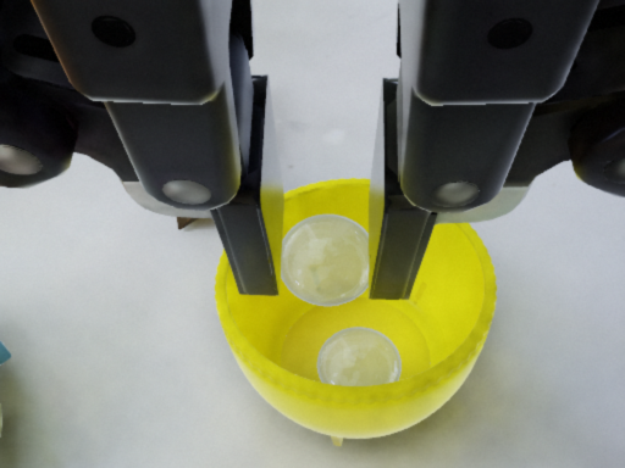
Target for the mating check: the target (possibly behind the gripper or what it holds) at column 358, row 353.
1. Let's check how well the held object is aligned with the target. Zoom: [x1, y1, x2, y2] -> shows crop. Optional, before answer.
[200, 160, 470, 430]
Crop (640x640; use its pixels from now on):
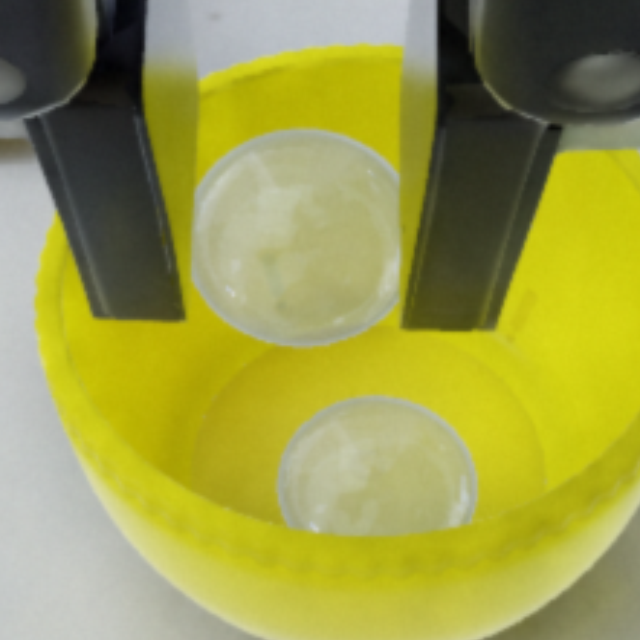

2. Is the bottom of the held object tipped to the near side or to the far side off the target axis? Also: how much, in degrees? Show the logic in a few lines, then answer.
If it were straight, the held object would be seen about 40° from end-on
It's seen about 37° from end-on
Its tail end leans 40 - 37 = 3° to the near side, so its bottom points to the far side
Answer: far side, 3°

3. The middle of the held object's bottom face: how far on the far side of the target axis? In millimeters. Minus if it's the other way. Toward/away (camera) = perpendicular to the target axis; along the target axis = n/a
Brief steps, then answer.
Bottom at (303, 253), target at (376, 457)
Gap along the axis ≈ 33.8 mm
Pushed straight on, it lands at (316, 475)
Its miss has a component of 16.9 px to the near side
Scale that way ≈ 8.87 px/mm
Offset = 16.9 / 8.87 = 1.9 mm
Answer: -1.9
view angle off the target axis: 32°
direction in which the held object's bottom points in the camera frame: [0.03, 0.64, 0.77]
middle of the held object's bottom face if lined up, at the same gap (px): (376, 233)
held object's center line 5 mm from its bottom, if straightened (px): (301, 212)
